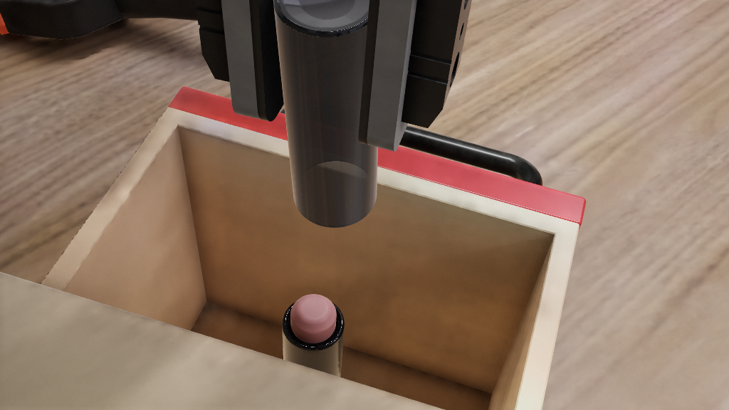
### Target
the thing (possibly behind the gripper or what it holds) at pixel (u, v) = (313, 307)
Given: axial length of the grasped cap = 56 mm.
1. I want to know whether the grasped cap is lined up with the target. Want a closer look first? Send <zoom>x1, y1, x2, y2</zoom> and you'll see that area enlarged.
<zoom>150, 40, 480, 370</zoom>
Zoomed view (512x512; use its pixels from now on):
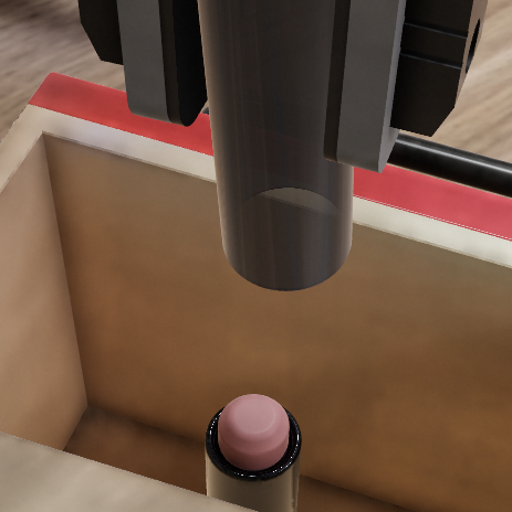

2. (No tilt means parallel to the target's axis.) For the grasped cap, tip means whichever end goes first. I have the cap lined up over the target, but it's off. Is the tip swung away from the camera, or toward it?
Away from the camera.

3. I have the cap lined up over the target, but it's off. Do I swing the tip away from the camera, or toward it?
Toward the camera.

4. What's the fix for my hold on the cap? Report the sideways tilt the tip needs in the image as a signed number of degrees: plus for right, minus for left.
-3°

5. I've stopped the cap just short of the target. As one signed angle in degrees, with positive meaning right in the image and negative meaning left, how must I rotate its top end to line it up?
3°

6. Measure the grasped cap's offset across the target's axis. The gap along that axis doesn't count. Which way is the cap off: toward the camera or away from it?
Away from the camera, 8.6 mm.

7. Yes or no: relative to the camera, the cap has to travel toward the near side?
Yes

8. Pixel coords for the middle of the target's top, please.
(253, 415)

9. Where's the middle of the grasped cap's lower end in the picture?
(287, 237)

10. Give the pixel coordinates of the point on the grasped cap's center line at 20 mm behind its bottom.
(283, 148)

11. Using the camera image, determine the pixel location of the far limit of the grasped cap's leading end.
(288, 186)

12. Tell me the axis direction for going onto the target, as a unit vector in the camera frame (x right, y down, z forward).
[-0.06, 0.63, 0.78]

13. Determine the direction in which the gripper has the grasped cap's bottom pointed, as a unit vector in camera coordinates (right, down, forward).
[-0.01, 0.57, 0.82]

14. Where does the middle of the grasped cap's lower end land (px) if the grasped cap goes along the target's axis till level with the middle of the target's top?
(280, 371)

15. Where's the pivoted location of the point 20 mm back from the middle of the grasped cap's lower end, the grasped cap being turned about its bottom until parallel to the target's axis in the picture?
(292, 140)
